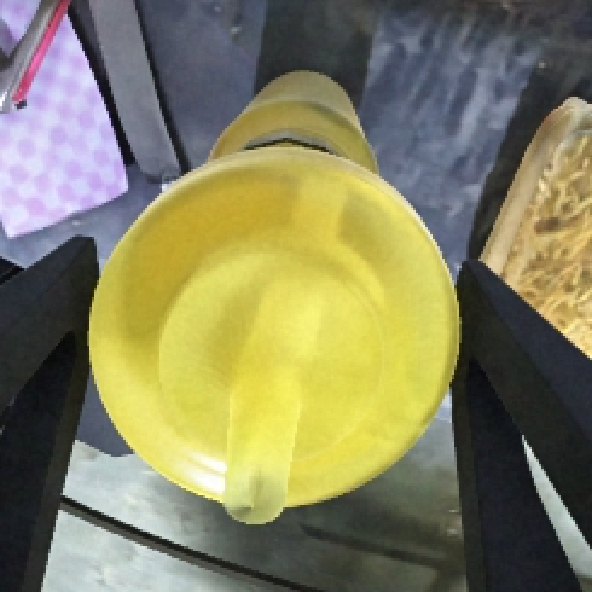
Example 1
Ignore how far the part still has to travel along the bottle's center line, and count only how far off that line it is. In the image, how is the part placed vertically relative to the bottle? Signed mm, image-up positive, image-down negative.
+14 mm

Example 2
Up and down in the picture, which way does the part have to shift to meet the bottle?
Down

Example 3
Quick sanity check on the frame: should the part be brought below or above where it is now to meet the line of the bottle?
Below

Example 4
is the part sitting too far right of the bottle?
yes

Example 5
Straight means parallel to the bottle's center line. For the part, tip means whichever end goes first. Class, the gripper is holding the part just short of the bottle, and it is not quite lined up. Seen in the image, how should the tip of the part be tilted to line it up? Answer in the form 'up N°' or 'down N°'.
up 4°
